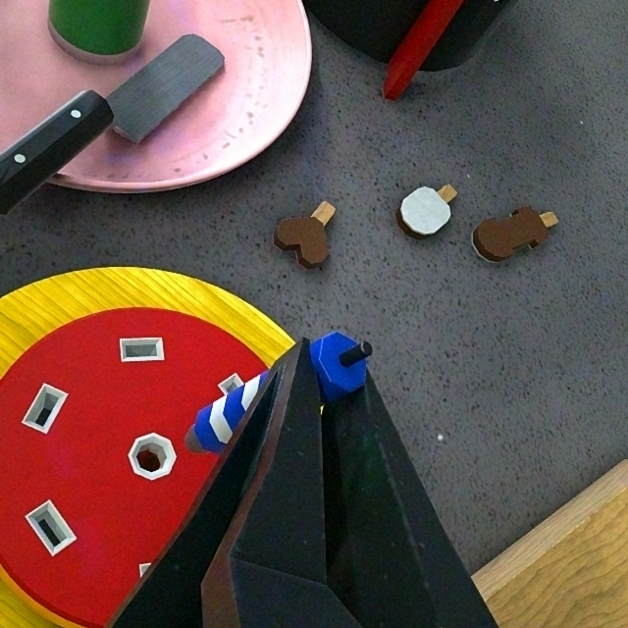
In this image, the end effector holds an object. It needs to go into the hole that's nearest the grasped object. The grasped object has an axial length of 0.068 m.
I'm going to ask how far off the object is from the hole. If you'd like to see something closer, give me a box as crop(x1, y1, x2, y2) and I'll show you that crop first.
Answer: crop(70, 360, 260, 550)
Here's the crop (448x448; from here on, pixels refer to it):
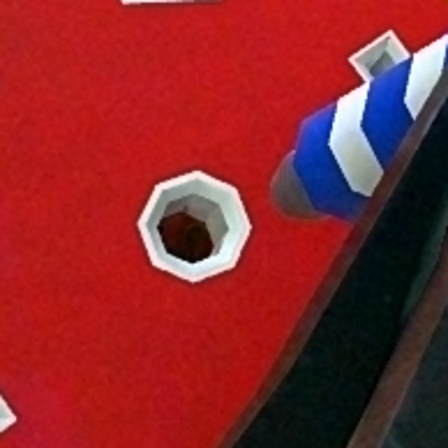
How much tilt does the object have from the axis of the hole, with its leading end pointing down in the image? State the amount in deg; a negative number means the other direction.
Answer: 3
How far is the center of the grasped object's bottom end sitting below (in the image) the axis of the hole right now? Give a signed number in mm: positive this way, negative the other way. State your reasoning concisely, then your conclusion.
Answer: Leading end at (292, 193), hole at (195, 225)
Gap along the axis ≈ 50.9 mm
Pushed straight in, it lands at (205, 287)
Its miss has a component of 60.6 px down in the image
Scale that way ≈ 7.49 px/mm
Offset = 60.6 / 7.49 = 8.1 mm
Final answer: 8.1
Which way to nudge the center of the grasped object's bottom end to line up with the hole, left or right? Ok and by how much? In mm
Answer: Left, 2.0 mm
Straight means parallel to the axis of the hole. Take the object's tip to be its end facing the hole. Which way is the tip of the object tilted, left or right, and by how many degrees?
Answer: Left, 16 degrees
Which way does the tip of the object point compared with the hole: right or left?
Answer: Left
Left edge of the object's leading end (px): (265, 188)
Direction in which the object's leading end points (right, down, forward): [-0.60, 0.39, 0.70]
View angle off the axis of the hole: 16°
